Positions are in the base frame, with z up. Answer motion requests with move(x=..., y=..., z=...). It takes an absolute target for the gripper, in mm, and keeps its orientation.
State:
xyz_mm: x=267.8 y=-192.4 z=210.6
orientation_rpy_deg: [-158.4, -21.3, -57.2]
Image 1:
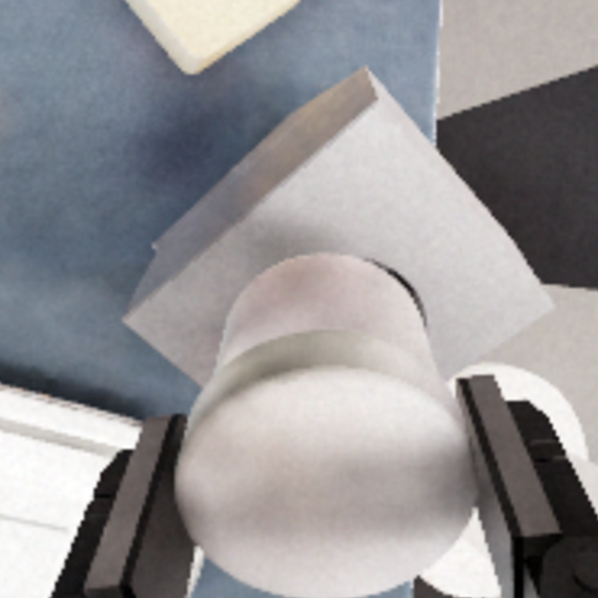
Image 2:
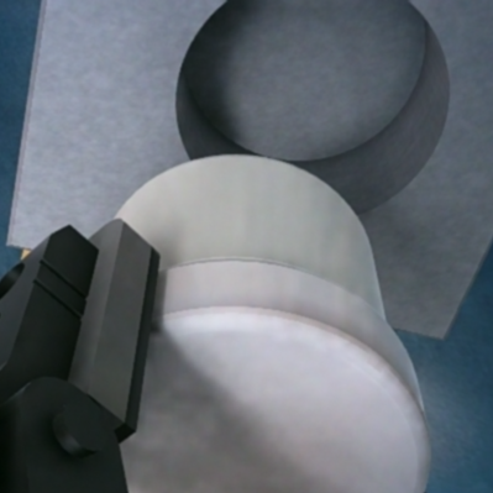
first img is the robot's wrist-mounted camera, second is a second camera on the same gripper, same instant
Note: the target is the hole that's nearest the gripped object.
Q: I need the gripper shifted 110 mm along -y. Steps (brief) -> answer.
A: Now at x=267.8 y=-192.4 z=210.6
Move by x=0.0 y=-110.0 z=0.0
x: 267.8 + 0.0 = 267.8
y: -192.4 - 110.0 = -302.4
z: 210.6 + 0.0 = 210.6
Answer: move(x=267.8, y=-302.4, z=210.6)

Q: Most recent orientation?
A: [-158.4, -21.3, -57.2]
